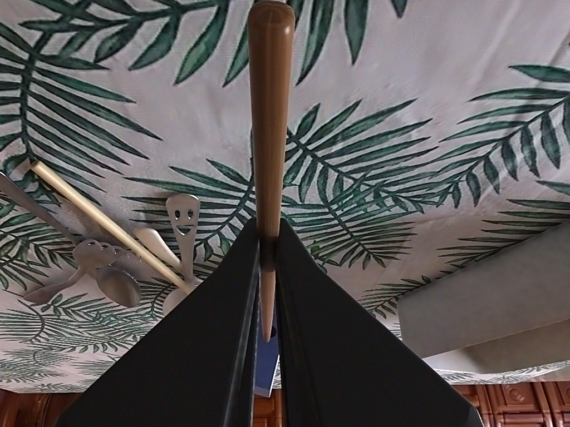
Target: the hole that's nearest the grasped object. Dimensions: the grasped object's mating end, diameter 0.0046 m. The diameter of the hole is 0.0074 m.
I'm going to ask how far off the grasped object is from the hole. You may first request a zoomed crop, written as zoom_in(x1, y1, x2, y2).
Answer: zoom_in(230, 290, 330, 390)
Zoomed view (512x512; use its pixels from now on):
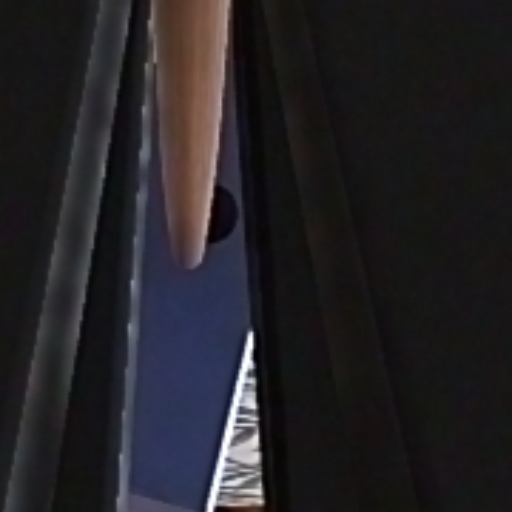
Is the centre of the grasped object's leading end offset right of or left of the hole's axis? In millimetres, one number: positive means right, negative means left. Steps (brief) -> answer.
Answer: Leading end at x=187, y=254, hole at x=207, y=213
Gap along the axis ≈ 4.9 mm
Pushed straight in, it lands at x=187, y=265
Its miss has a component of 19.6 px left
Scale that way ≈ 8.24 px/mm
Offset = 19.6 / 8.24 = 2.4 mm
Answer: -2.4
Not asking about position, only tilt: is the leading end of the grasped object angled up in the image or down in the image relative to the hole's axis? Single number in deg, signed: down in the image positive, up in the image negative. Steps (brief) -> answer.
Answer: Leading end at x=187, y=254
50 mm back along its center line: x=188, y=165
If it were straight, that would be at x=192, y=123
The difference has a component of 41.6 px down in the image
At about 10.25 px/mm, that's 41.6 / 10.25 = 4.1 mm
Its back end leans asin(4.1 / 50) = 5° that way, so its leading end points up in the image
Answer: -5
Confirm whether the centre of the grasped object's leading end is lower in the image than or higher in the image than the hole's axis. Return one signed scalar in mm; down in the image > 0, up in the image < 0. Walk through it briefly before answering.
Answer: Leading end at x=187, y=254, hole at x=207, y=213
Gap along the axis ≈ 4.9 mm
Pushed straight in, it lands at x=187, y=265
Its miss has a component of 52.1 px down in the image
Scale that way ≈ 8.4 px/mm
Offset = 52.1 / 8.4 = 6.2 mm
Answer: +6.2
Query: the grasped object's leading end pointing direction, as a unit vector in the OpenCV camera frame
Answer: [-0.04, 0.46, 0.89]
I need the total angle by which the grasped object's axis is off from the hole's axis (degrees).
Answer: 5 deg
